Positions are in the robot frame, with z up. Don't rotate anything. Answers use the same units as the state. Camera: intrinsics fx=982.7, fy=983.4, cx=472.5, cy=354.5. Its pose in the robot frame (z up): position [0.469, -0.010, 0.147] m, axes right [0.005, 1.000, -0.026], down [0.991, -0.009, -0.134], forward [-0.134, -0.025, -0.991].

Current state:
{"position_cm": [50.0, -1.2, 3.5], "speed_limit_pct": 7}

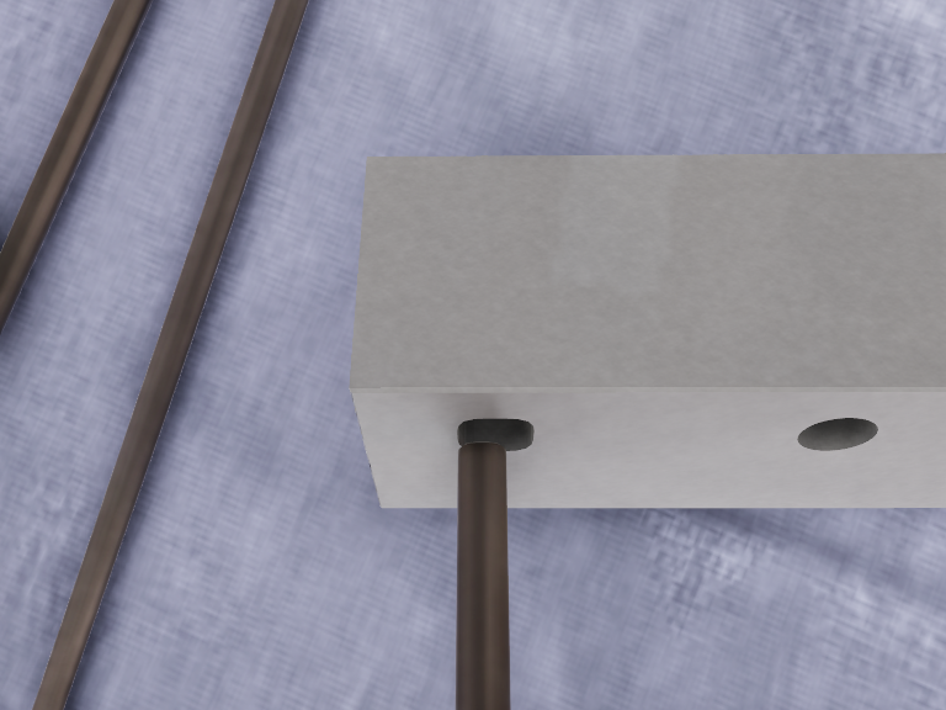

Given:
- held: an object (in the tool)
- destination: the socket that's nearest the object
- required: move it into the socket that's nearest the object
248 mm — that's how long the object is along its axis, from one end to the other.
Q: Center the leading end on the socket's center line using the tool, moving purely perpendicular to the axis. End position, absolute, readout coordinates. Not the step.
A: [49.9, -1.0, 3.7]
